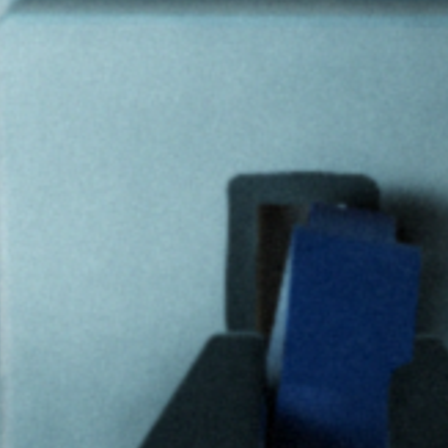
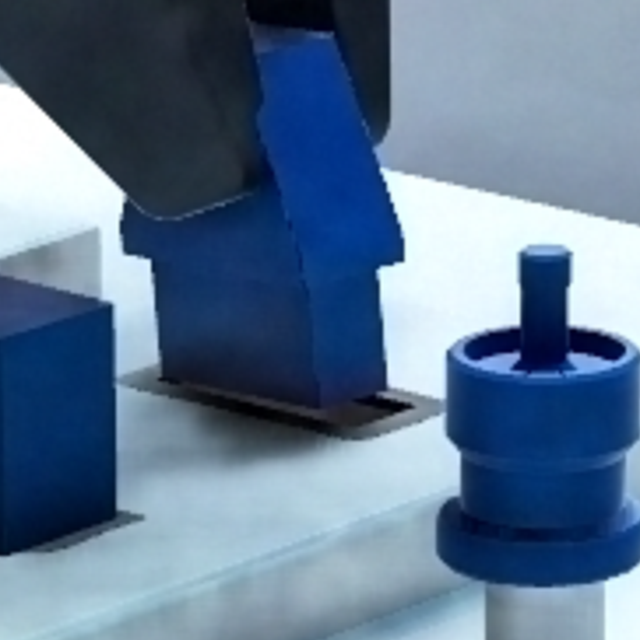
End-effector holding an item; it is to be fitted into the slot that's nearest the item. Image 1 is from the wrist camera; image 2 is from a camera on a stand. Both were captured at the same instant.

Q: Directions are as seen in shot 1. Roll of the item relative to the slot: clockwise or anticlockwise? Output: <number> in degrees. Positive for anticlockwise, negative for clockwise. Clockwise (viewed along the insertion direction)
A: -11
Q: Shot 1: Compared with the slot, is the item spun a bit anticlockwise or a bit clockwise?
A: clockwise
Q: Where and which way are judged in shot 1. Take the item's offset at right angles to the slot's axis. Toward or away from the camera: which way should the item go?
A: Away from the camera
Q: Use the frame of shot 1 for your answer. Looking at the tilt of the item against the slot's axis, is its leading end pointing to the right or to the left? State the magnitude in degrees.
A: left, 1 degree
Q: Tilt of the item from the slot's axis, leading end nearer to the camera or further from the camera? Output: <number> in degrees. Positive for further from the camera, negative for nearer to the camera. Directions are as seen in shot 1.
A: -5
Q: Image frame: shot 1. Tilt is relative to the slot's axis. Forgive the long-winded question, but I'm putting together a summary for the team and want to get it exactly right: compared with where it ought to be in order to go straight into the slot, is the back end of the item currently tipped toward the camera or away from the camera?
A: Away
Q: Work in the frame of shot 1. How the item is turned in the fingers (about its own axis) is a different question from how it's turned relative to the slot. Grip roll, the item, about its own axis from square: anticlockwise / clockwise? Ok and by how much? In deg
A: clockwise, 11 degrees
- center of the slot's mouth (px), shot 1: (301, 319)
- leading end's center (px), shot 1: (330, 314)
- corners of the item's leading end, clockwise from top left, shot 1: (311, 200), (394, 215), (349, 424), (268, 409)
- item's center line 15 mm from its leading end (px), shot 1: (330, 392)
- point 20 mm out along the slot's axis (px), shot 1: (293, 400)
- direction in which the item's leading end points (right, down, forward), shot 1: [0.09, -0.34, 0.94]
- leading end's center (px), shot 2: (274, 384)
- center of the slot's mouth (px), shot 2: (286, 392)
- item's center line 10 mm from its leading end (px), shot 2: (262, 252)
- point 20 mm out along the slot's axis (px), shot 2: (285, 130)
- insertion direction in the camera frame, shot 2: [0.01, 0.96, 0.28]
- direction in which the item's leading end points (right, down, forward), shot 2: [0.10, 0.97, 0.22]
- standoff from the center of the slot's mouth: 1 mm
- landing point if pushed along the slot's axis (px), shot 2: (274, 402)
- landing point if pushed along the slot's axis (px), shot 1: (331, 309)
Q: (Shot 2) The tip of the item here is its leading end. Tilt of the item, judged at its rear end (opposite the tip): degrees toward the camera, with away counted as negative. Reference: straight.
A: -3°
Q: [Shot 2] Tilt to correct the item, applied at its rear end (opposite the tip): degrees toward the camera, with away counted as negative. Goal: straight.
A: 3°
